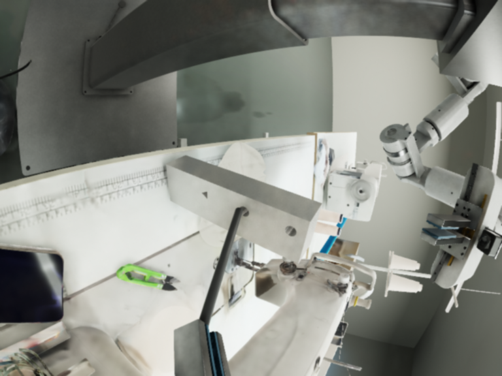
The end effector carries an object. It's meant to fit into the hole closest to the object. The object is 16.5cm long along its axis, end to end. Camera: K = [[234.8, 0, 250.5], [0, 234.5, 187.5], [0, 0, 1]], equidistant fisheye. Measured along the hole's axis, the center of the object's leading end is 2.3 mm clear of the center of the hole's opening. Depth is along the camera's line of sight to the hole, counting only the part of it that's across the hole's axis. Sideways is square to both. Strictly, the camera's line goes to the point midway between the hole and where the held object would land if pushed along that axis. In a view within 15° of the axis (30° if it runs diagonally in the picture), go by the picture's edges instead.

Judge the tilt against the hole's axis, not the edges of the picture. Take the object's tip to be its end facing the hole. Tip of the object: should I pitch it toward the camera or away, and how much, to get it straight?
Toward, 10°
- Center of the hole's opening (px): (244, 211)
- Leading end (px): (239, 210)
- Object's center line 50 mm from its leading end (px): (226, 251)
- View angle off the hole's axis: 46°
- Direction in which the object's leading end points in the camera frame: [0.16, -0.56, 0.81]
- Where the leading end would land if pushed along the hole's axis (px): (240, 209)
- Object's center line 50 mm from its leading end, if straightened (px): (203, 239)
